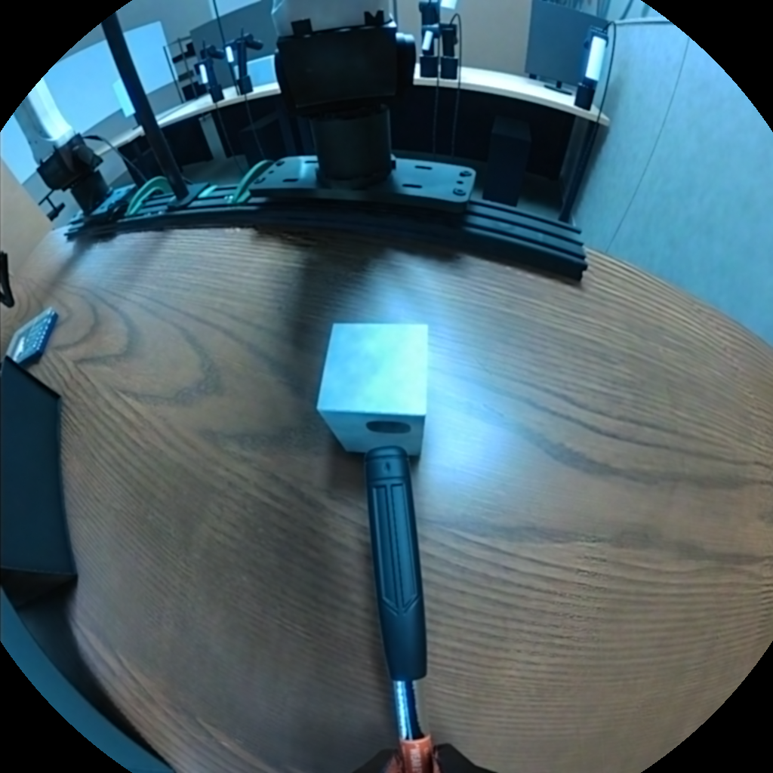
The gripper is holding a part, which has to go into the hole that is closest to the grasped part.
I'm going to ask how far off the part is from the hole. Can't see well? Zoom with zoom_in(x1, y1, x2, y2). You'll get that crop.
zoom_in(230, 370, 520, 660)
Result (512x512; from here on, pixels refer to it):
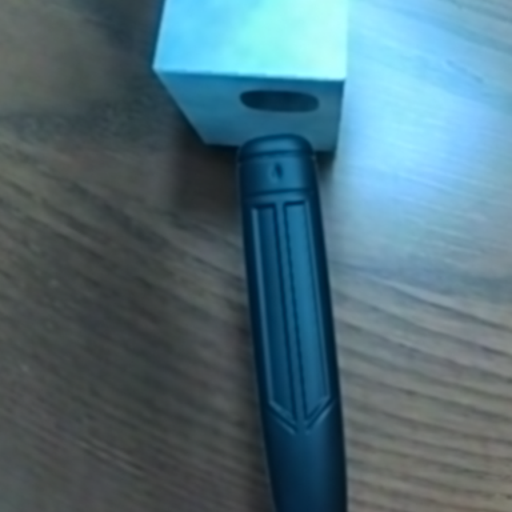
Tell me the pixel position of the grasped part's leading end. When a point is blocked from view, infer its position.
(274, 138)
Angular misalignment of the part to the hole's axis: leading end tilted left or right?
left
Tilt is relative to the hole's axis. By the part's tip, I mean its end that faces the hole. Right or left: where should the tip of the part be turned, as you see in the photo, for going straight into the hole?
right
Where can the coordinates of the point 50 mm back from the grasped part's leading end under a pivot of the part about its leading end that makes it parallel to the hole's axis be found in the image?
(253, 382)
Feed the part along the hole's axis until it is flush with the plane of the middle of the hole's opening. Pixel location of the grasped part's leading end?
(278, 84)
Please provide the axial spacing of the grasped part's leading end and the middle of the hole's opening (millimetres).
12.2 mm
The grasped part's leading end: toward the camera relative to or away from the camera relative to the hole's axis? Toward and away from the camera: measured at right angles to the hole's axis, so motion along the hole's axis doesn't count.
toward
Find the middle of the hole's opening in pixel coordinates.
(279, 101)
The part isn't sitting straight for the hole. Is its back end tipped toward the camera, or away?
Toward
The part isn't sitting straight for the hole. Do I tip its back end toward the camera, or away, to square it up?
Away
